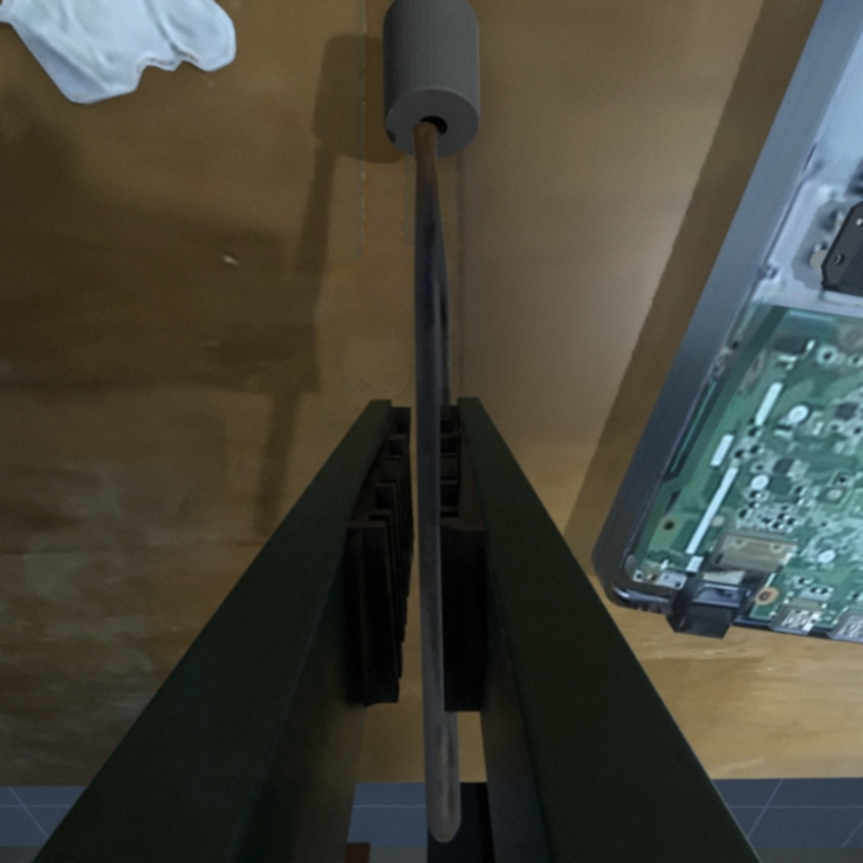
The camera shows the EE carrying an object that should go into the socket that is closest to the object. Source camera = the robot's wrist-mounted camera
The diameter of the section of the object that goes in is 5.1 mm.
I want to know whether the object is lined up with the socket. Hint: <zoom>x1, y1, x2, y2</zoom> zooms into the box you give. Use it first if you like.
<zoom>280, 0, 630, 350</zoom>
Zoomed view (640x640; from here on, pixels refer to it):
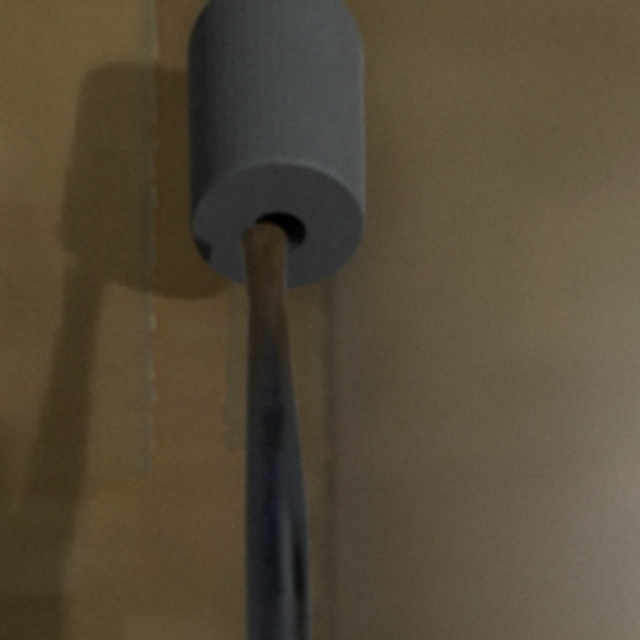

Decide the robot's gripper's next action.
Shift the object 2 mm right and 8 mm away from the camera. Then slide it straight in.
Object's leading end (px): (263, 240)
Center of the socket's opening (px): (277, 233)
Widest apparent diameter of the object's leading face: 47 px
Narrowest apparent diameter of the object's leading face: 34 px
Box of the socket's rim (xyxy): [248, 211, 306, 254]
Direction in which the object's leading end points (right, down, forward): [-0.03, -1.00, -0.02]
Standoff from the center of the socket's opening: 6 mm
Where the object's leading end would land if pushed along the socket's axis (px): (262, 181)
